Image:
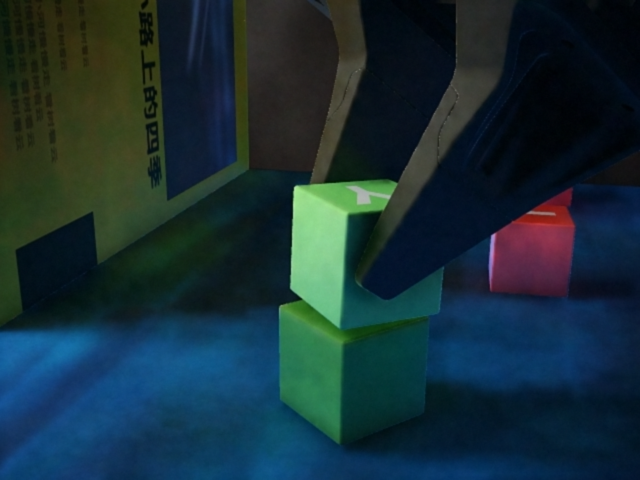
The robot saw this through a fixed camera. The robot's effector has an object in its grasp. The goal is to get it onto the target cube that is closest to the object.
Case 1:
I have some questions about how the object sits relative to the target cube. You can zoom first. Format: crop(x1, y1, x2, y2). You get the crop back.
crop(180, 130, 530, 480)
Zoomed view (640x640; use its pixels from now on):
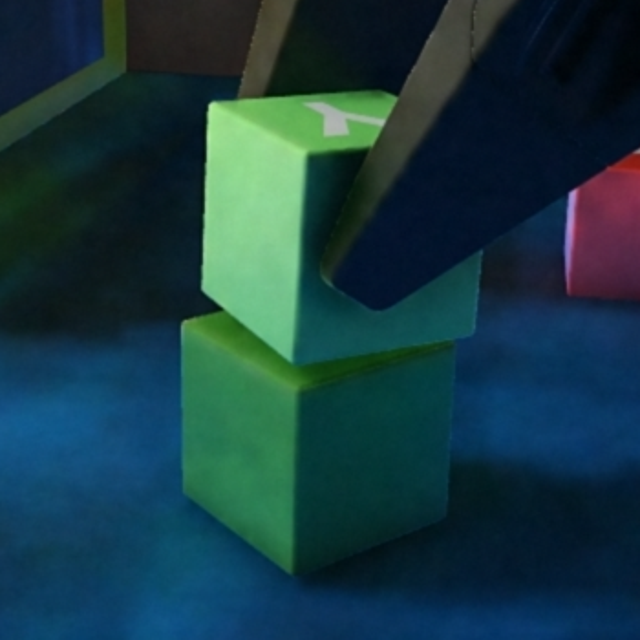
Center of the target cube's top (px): (317, 329)
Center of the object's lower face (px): (334, 314)
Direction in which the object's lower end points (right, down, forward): [-0.04, 0.95, 0.30]
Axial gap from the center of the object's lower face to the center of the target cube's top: 3 mm
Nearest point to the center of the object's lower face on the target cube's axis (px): (317, 308)
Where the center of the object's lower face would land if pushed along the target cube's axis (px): (333, 335)
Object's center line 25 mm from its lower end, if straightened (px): (338, 150)

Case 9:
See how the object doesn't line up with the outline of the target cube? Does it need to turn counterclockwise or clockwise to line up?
counterclockwise

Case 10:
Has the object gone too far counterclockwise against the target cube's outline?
No

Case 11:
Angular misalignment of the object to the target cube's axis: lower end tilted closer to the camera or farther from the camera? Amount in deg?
0°

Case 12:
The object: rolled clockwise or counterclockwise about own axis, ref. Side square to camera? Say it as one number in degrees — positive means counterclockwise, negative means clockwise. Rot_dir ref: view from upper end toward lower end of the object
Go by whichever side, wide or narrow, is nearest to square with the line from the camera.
31

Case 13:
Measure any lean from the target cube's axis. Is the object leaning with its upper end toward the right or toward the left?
Its upper end is leaning toward the right.

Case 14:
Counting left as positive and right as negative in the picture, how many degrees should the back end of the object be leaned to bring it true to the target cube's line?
2°

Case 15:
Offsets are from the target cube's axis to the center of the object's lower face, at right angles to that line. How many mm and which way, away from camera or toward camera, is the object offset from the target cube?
2 mm toward the camera.

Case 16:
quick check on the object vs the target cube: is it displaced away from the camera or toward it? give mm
toward the camera, 2 mm
